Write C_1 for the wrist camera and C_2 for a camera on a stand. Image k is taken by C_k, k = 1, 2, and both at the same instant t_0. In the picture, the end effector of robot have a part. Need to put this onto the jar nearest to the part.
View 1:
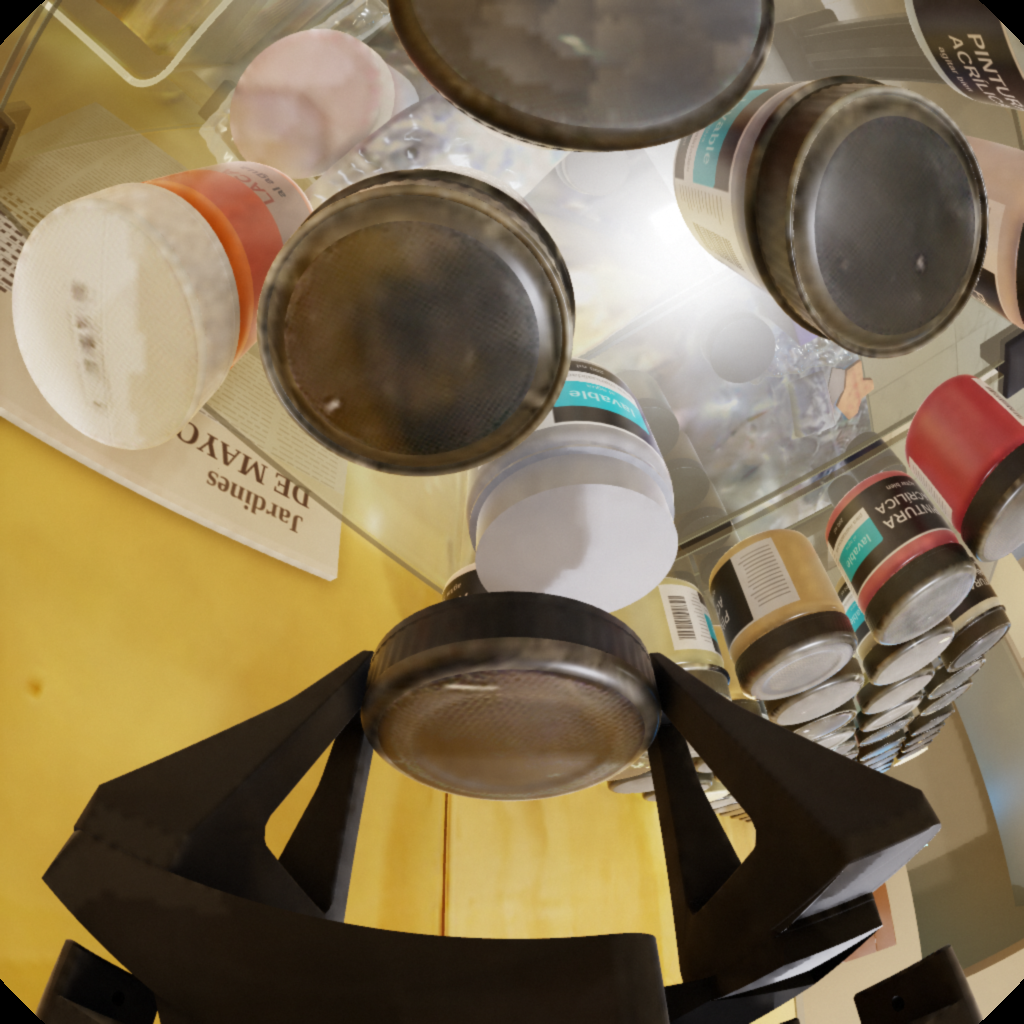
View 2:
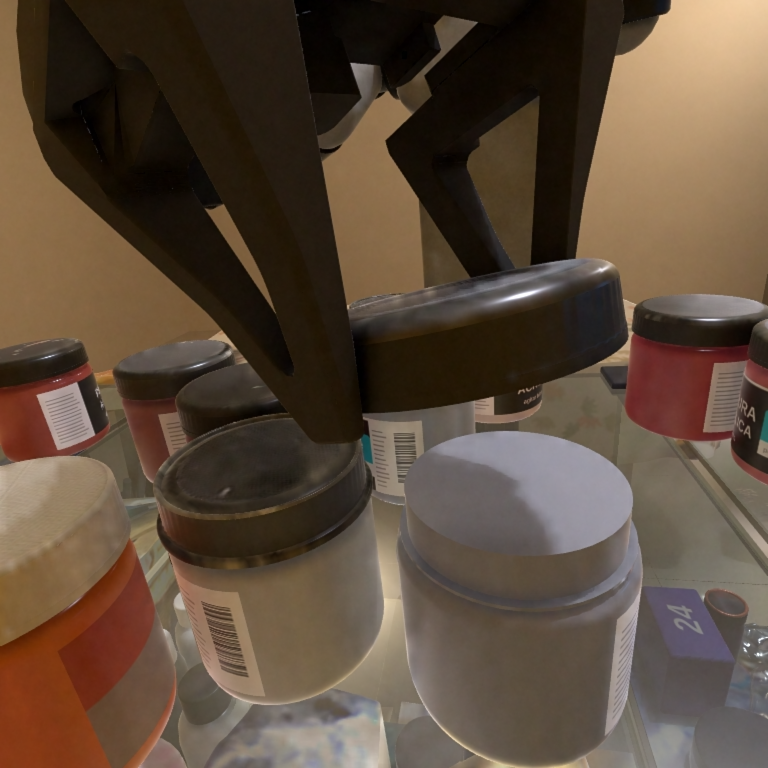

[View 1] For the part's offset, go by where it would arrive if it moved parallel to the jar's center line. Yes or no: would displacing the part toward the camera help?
No
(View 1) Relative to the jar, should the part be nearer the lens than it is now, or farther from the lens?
Farther
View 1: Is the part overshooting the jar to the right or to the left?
left
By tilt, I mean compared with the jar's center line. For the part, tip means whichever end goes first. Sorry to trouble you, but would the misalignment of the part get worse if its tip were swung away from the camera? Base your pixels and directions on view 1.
Yes
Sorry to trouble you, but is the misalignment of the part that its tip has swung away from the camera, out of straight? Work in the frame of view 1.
Yes
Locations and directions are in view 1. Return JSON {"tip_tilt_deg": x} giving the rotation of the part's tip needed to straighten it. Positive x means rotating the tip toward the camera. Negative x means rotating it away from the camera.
{"tip_tilt_deg": 11.1}
